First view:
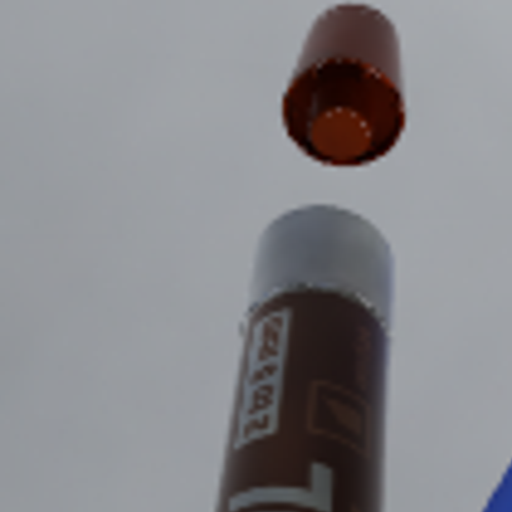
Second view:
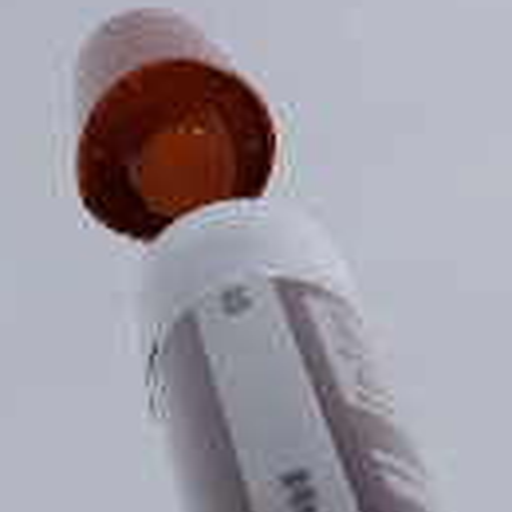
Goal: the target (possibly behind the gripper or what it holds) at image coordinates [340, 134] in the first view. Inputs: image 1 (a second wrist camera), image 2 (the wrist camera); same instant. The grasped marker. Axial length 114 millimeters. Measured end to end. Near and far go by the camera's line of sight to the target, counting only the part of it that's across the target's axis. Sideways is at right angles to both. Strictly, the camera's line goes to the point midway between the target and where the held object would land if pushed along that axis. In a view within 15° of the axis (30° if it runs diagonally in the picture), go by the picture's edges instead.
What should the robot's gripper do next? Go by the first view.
It's lined up and straight, so slide it straight on.
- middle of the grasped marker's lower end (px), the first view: (322, 262)
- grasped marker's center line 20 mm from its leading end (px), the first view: (313, 364)
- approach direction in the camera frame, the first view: [0.16, -0.50, 0.85]
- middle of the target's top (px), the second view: (185, 173)
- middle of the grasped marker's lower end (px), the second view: (237, 301)
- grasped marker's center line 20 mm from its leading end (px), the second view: (270, 397)
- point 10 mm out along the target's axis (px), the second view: (201, 211)
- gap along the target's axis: 31 mm
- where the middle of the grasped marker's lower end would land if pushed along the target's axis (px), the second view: (184, 173)
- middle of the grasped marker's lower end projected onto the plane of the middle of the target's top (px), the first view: (340, 134)
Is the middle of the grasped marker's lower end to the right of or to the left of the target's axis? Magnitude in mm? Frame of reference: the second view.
0 mm
